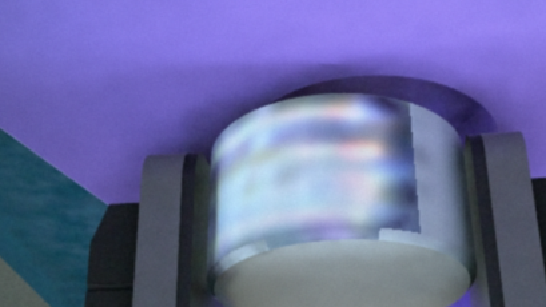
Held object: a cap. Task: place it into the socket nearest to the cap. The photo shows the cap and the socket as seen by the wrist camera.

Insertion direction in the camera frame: [-0.05, -0.87, 0.50]
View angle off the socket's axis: 59.2 degrees
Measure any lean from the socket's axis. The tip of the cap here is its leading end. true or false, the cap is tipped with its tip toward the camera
true
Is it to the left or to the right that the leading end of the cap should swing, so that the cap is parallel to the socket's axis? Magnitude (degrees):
0.2 degrees right
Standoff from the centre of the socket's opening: 0.36 cm
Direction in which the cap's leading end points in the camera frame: [-0.05, -0.89, 0.46]
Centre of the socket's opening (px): (370, 153)
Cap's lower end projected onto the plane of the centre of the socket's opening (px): (336, 139)
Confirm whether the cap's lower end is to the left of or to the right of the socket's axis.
Left
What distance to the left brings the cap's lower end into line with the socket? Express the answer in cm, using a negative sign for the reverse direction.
-0.45
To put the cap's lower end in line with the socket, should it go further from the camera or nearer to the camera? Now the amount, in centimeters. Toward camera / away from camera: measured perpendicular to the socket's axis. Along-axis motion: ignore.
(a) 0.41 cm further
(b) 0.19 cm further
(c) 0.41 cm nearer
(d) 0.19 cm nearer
a
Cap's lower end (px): (337, 162)
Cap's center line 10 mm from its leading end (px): (341, 230)
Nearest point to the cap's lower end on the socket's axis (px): (371, 175)
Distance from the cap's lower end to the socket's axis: 0.61 cm
